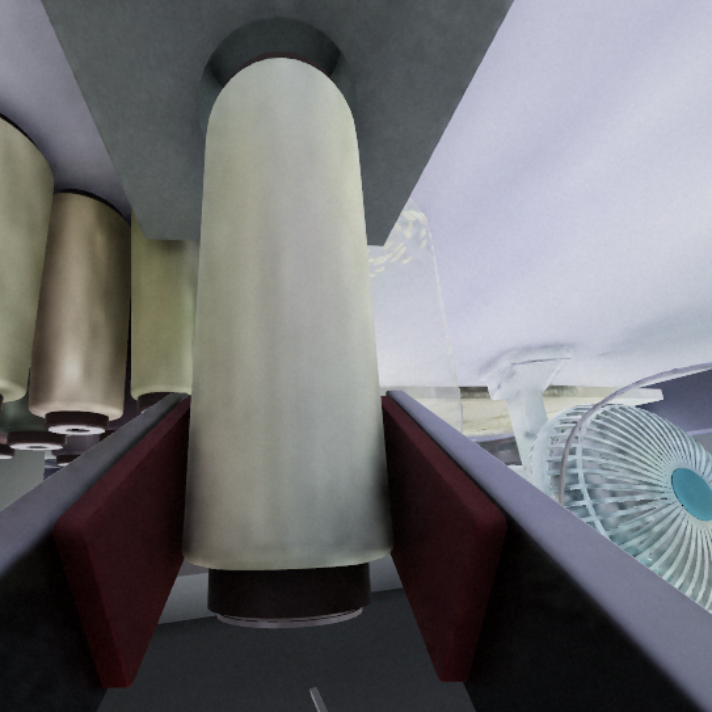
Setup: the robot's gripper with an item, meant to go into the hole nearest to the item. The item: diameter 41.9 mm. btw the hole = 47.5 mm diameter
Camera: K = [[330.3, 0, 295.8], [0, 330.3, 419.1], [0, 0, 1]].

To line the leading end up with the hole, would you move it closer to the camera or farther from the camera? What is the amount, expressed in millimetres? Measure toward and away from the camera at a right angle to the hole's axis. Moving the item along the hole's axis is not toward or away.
Farther, 2.1 mm
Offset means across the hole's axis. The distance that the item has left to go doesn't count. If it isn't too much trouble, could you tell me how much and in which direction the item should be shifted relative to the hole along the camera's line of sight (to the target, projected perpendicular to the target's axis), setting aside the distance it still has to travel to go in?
2.1 mm away from the camera
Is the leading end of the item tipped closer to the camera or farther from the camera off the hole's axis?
Farther
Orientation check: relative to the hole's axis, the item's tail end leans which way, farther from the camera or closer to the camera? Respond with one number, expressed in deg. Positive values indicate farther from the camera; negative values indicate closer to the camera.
-9
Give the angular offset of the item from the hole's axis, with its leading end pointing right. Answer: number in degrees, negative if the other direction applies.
2
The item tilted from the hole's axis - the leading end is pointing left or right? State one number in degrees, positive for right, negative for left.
2
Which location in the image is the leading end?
(282, 143)
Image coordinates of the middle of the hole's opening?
(278, 125)
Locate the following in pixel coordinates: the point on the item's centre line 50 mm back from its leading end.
(285, 277)
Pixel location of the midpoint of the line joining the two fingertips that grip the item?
(287, 446)
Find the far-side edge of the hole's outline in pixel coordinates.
(283, 192)
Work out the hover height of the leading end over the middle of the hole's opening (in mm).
9.6 mm
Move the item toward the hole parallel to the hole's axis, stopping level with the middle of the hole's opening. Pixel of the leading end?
(280, 117)
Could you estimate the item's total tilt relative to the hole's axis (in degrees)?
9 deg
